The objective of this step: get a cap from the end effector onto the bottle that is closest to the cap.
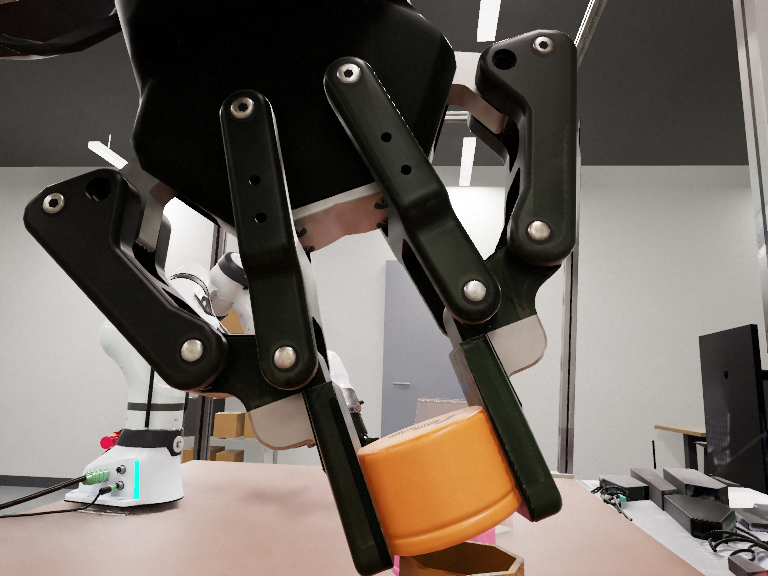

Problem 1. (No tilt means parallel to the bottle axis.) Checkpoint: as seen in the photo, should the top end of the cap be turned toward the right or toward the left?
right
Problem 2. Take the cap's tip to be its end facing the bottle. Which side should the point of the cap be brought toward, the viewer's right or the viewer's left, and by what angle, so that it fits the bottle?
The viewer's left, 22°
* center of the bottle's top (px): (461, 555)
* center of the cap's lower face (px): (453, 523)
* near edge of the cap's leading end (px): (454, 548)
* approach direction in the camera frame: [-0.03, 0.98, -0.18]
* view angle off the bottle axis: 74 deg
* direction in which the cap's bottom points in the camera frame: [0.34, 0.92, -0.18]
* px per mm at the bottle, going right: 4.8
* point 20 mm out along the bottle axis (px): (462, 456)
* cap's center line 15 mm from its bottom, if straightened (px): (454, 450)
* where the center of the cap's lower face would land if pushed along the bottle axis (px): (453, 556)
